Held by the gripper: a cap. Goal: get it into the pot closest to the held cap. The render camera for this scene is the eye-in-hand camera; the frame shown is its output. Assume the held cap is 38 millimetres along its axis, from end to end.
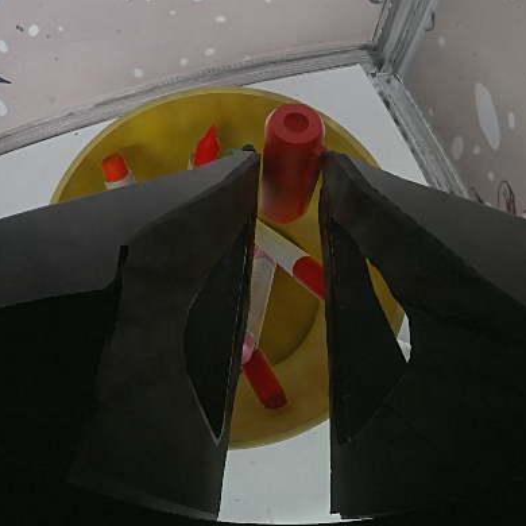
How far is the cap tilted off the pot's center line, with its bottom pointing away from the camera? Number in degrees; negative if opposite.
-3
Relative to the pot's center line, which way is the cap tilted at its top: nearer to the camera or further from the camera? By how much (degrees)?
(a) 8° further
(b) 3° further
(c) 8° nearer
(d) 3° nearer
b
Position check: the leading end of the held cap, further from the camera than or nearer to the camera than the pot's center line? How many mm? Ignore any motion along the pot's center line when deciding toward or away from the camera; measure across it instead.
further, 11.3 mm
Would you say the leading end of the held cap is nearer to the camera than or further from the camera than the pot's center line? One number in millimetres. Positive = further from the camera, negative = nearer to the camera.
+11.3
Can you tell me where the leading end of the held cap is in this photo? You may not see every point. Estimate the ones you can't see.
(282, 203)
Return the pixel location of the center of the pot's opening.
(214, 244)
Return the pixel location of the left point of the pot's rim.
(44, 240)
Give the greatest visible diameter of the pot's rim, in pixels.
362 px
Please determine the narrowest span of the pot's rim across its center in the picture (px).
349 px
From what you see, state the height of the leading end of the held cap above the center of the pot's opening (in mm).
2.2 mm
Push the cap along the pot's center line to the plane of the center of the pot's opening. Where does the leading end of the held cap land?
(282, 205)
